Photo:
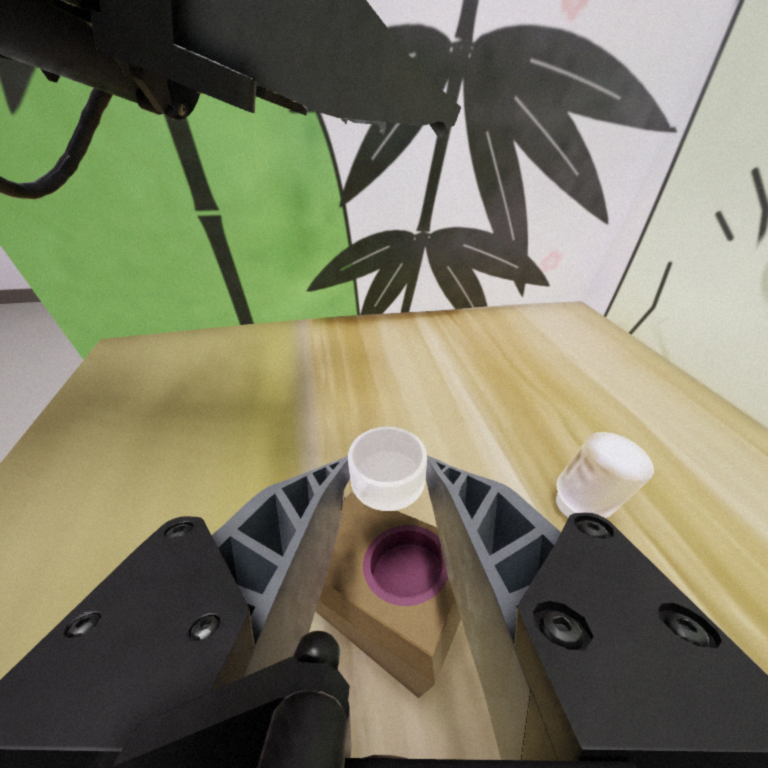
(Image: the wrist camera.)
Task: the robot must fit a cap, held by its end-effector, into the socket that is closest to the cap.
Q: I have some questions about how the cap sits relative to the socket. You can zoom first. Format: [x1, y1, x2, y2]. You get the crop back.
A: [290, 370, 530, 610]
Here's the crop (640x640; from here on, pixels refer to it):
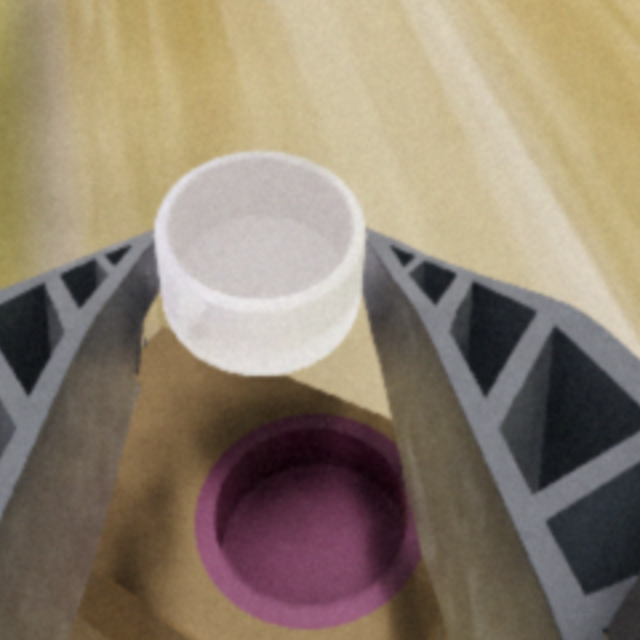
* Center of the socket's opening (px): (309, 507)
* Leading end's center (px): (261, 290)
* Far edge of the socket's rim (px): (297, 429)
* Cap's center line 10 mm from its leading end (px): (260, 242)
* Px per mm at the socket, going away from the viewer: 5.9
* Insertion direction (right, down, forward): [0.12, 0.92, 0.38]
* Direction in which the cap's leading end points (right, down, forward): [0.02, 0.81, 0.58]
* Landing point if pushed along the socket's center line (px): (290, 488)

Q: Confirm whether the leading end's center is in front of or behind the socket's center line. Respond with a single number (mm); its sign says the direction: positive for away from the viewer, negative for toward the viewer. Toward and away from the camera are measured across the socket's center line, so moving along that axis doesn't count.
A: 3.8

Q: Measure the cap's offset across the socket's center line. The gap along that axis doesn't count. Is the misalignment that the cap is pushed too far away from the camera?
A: Yes

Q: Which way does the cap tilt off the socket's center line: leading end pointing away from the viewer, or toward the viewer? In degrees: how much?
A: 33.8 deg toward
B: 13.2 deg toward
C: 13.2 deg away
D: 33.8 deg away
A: C

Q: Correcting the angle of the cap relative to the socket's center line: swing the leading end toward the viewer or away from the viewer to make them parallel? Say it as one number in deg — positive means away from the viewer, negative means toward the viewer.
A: -13.2

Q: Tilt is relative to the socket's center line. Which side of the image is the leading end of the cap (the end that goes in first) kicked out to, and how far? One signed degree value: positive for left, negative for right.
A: 4.8°

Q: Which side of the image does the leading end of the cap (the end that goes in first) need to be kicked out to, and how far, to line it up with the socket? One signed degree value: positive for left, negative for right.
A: -4.8°
